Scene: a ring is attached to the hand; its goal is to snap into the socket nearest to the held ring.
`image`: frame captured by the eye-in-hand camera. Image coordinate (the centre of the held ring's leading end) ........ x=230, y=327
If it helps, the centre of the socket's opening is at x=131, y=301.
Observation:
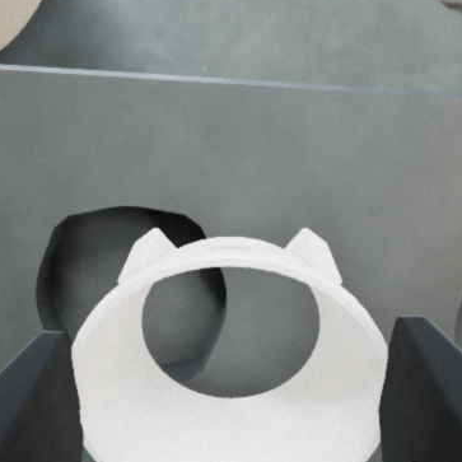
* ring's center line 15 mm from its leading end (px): x=229, y=391
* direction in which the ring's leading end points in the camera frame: [0.02, -0.52, 0.85]
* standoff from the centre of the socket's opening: 29.6 mm
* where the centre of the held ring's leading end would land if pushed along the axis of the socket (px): x=228, y=271

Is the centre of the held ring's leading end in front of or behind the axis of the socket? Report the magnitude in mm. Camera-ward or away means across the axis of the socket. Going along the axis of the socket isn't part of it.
in front, 9.4 mm

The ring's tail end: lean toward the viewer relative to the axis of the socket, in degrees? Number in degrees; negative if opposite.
-11.3

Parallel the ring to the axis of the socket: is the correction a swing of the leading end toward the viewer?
no
